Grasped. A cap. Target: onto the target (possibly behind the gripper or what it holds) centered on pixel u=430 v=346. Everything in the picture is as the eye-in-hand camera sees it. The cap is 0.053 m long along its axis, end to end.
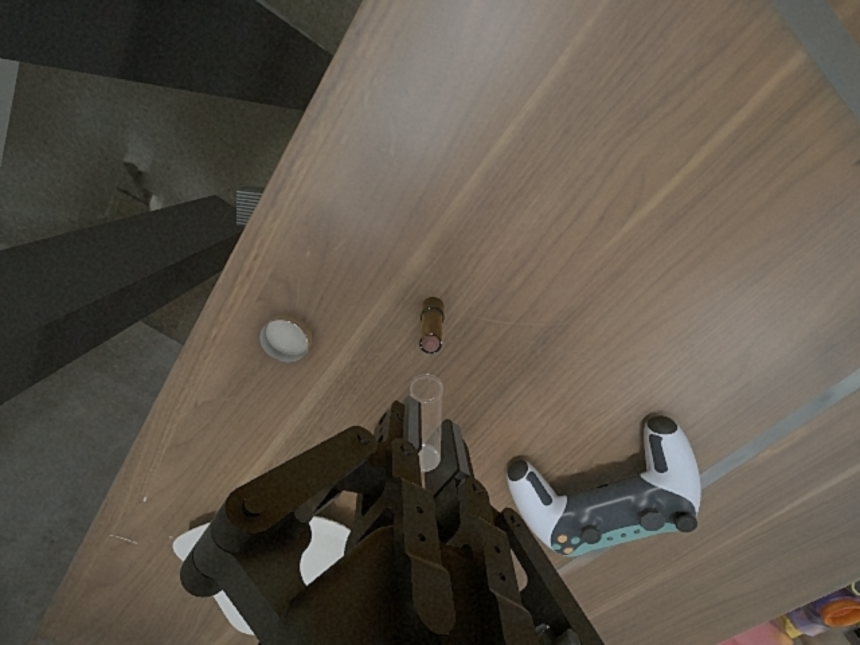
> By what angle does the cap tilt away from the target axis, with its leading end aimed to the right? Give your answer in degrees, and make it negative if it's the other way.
0.4
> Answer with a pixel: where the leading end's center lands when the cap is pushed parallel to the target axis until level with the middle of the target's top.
[428, 355]
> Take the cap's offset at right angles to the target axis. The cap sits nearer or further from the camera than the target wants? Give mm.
Further, 7.0 mm.
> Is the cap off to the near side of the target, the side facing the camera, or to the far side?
far
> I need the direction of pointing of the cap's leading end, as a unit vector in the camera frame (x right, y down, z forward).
[0.04, -0.45, 0.89]
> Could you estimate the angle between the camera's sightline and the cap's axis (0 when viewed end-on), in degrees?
36.3 degrees
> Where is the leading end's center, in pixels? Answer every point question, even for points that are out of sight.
[426, 387]
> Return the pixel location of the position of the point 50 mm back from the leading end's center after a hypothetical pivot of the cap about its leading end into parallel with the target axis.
[422, 454]
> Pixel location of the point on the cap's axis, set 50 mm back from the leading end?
[421, 454]
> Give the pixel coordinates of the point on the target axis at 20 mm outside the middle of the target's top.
[429, 363]
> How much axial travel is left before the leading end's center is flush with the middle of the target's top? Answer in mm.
33.8 mm
